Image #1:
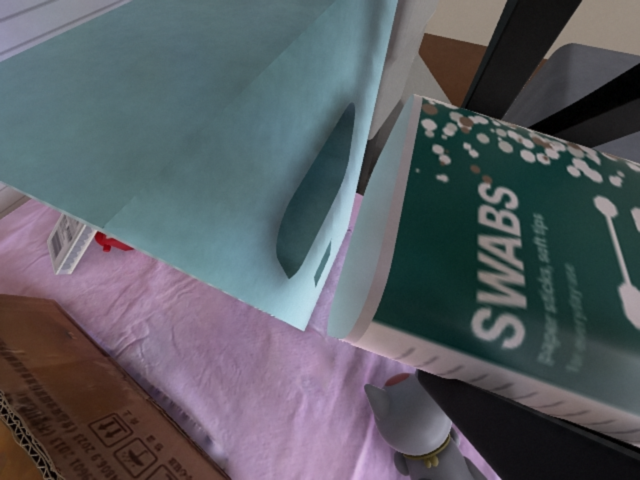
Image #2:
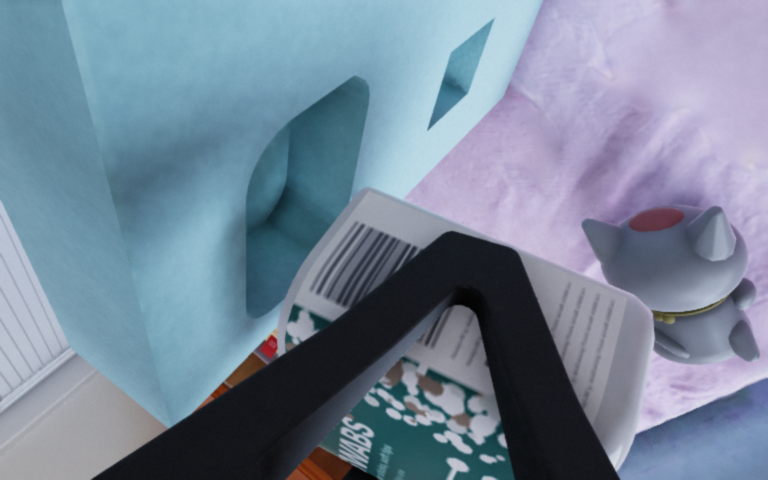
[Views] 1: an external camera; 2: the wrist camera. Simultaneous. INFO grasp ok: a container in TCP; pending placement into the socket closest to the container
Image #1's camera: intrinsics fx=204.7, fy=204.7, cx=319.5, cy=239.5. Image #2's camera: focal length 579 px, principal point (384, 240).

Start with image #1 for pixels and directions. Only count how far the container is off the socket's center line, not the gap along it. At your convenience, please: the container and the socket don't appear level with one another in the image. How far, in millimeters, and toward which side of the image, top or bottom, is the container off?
Toward the bottom, 2.8 mm
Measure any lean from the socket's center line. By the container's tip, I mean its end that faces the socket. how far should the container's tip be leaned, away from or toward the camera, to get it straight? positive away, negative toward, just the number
+9°
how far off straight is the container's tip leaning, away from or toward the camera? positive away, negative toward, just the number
-9°
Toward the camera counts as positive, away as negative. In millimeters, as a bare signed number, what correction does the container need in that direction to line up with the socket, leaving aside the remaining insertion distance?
-17.9
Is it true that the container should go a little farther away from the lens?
Yes
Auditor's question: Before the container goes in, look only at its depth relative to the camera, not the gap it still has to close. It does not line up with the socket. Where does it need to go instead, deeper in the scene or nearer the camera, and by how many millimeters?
Deeper in the scene, 17.9 mm
